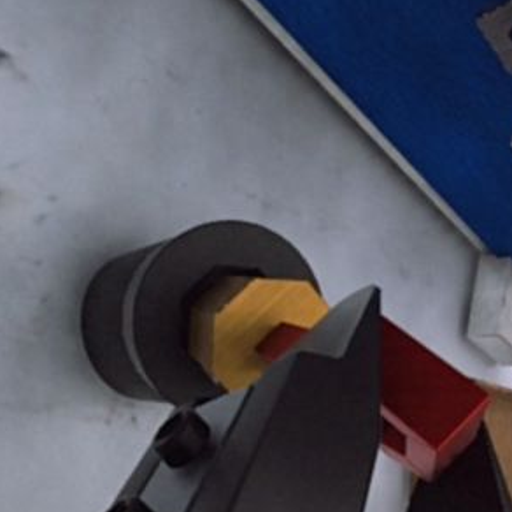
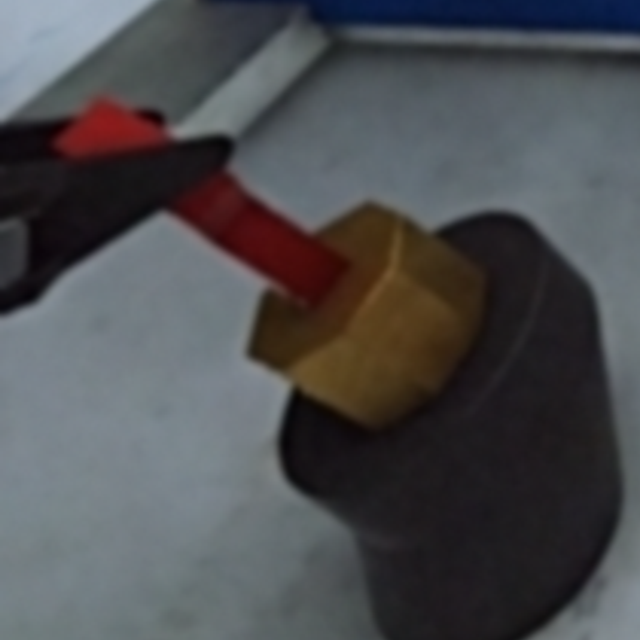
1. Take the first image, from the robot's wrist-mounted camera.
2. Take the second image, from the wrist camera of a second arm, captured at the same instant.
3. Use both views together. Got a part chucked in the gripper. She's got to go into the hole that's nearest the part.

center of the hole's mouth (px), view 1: [234, 322]
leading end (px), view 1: [242, 332]
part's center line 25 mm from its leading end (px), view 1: [269, 342]
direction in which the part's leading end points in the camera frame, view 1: [-0.22, -0.09, 0.97]
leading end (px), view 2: [417, 342]
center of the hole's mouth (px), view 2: [414, 340]
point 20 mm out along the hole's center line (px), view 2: [363, 294]
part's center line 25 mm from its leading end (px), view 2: [343, 294]
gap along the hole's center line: 0.18 cm
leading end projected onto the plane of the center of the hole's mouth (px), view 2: [422, 346]
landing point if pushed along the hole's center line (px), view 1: [240, 331]
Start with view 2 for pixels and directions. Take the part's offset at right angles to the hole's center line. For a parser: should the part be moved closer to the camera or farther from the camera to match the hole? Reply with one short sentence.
It should be moved farther from the camera.
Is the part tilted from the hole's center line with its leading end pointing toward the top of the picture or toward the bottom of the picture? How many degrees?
5 deg up
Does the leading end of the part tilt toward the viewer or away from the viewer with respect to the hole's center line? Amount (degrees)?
0 deg
